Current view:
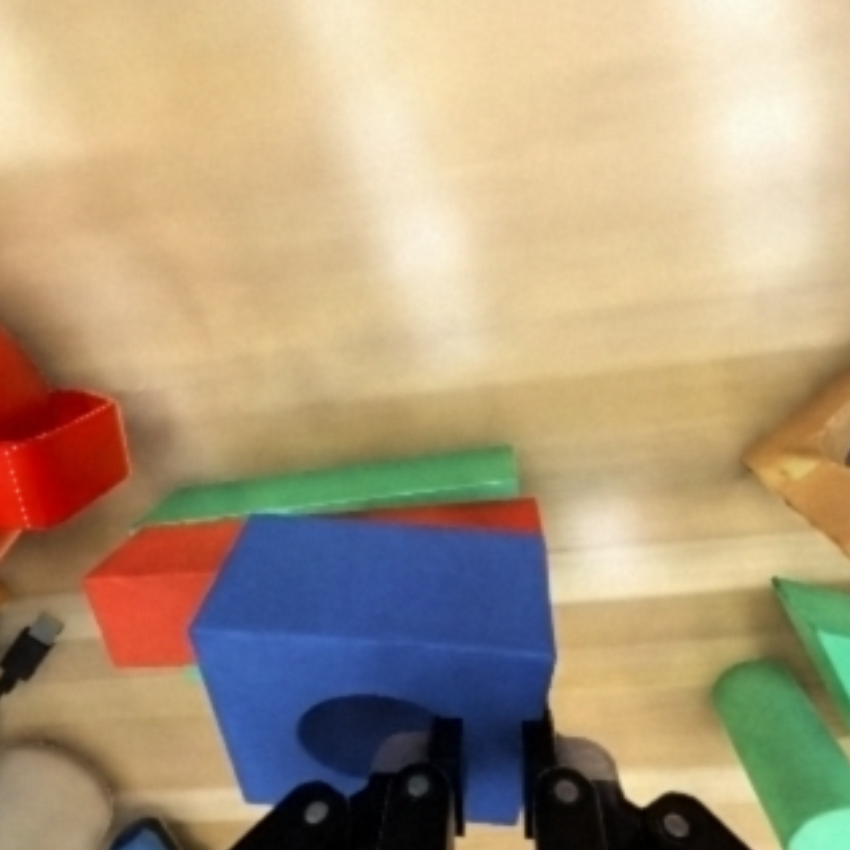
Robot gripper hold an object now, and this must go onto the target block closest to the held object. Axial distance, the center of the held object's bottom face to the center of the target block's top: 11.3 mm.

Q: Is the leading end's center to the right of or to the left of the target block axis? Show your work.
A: Leading end at [397, 616], target block at [314, 617]
Gap along the axis ≈ 11.3 mm
Pushed straight on, it lands at [402, 592]
Its miss has a component of 75.9 px right
Scale that way ≈ 3.19 px/mm
Offset = 75.9 / 3.19 = 23.8 mm
Answer: Right
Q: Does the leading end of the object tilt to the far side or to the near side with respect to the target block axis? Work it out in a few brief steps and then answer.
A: Leading end at [397, 616]
30 mm back along its center line: [381, 716]
If it were straight, that would be at [379, 696]
The difference has a component of 21.2 px to the far side
At about 3.16 px/mm, that's 21.2 / 3.16 = 6.7 mm
Its back end leans asin(6.7 / 30) = 13° that way, so its leading end points to the near side
Answer: Near side
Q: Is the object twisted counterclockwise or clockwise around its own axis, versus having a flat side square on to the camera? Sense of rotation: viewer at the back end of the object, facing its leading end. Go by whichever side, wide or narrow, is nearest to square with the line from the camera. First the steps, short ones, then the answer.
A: Across its leading end, its midline runs from [268, 606] to [527, 626]
Square to the camera, that would run from [267, 596] to [524, 635]
So it's rolled about 6° counterclockwise
Answer: Counterclockwise
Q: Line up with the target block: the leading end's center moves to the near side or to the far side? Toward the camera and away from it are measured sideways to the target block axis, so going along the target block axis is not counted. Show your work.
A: Leading end at [397, 616], target block at [314, 617]
Gap along the axis ≈ 11.3 mm
Pushed straight on, it lands at [402, 592]
Its miss has a component of 49.7 px to the near side
Scale that way ≈ 2.62 px/mm
Offset = 49.7 / 2.62 = 19.0 mm
Answer: Far side
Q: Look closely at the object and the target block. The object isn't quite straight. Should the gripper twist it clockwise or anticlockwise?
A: anticlockwise
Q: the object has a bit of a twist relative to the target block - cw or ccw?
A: cw
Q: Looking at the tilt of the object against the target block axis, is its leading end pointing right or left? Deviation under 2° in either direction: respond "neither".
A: Left
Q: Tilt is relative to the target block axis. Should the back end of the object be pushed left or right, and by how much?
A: Left, 4°
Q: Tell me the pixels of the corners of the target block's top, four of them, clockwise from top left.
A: [77, 581], [548, 551], [554, 653], [113, 673]
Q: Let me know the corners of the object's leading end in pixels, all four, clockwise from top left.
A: [249, 509], [545, 530], [513, 700], [284, 681]
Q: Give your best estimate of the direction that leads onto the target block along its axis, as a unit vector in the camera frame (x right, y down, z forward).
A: [0.06, -0.34, 0.94]
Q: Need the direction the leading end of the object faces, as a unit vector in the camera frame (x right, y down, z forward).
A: [0.06, -0.55, 0.83]
